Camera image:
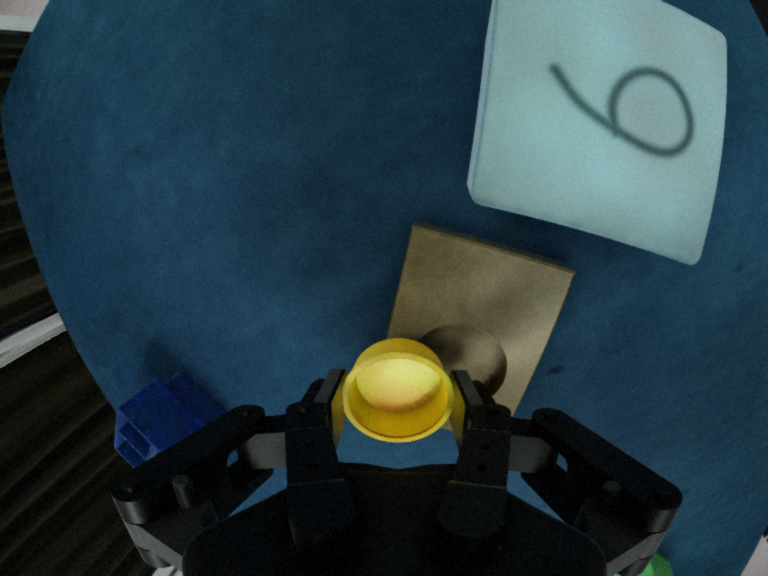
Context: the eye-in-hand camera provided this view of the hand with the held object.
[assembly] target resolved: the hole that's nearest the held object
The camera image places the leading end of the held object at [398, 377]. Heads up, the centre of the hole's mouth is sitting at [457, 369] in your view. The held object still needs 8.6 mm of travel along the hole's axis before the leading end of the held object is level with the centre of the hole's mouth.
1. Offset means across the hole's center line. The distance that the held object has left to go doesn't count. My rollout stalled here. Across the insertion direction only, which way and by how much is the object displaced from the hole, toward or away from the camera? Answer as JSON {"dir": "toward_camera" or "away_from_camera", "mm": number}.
{"dir": "away_from_camera", "mm": 5.3}
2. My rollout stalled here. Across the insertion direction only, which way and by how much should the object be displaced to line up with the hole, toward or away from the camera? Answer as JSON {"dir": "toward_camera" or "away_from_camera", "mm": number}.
{"dir": "toward_camera", "mm": 5.3}
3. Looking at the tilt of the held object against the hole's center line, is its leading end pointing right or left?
Left
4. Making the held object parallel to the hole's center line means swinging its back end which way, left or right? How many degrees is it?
10.2° left
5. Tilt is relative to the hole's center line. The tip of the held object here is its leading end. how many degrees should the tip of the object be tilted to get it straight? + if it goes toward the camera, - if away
+1.8°
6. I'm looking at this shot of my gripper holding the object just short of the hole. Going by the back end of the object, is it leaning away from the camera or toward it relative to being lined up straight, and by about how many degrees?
Toward the camera, 1.8°
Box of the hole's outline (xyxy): [408, 324, 506, 407]
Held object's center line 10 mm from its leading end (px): [398, 389]
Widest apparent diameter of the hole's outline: 98 px
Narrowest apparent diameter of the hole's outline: 84 px
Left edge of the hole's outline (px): [408, 359]
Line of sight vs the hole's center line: 31.7°
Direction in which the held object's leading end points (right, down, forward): [0.04, -0.32, 0.95]
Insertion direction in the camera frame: [0.22, -0.32, 0.92]
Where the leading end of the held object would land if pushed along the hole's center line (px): [401, 367]
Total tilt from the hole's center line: 10.3°
